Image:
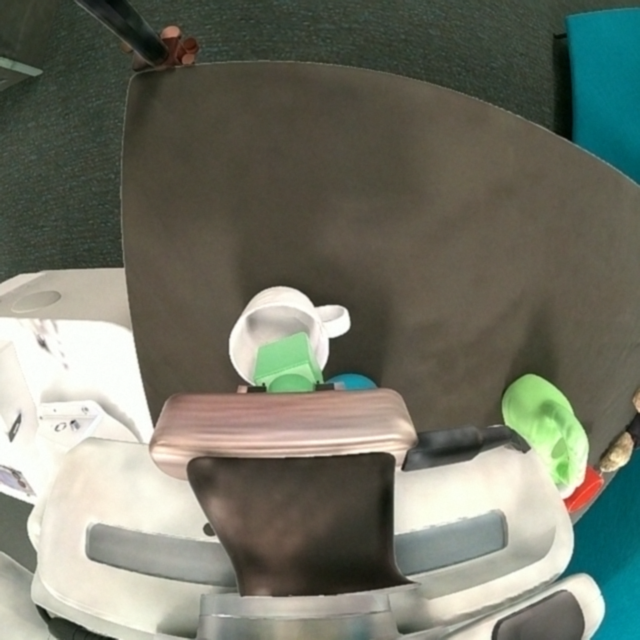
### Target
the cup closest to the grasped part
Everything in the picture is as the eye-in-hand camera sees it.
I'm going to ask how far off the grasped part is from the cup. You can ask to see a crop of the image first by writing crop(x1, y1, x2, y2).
crop(190, 270, 400, 480)
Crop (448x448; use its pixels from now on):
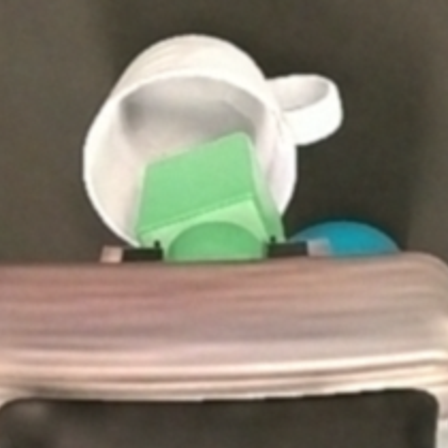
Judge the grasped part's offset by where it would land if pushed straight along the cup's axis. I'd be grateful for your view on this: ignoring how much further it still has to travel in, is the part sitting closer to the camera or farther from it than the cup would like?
farther
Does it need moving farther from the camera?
No.
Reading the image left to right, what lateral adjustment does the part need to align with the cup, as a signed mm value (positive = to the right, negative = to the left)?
-6.6 mm
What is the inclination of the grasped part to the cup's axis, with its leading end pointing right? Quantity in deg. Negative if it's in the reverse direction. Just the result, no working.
0
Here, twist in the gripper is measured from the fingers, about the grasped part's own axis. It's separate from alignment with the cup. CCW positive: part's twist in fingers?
+18°
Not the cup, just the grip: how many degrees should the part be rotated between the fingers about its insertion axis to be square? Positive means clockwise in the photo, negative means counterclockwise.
18°
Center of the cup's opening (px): [190, 171]
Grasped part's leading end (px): [213, 191]
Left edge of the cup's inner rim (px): [89, 170]
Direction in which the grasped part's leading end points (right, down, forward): [-0.10, -0.40, 0.91]
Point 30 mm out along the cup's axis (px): [188, 228]
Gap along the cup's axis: 0.8 mm
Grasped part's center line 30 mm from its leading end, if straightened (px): [215, 250]
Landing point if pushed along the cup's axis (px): [213, 190]
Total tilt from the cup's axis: 0 deg
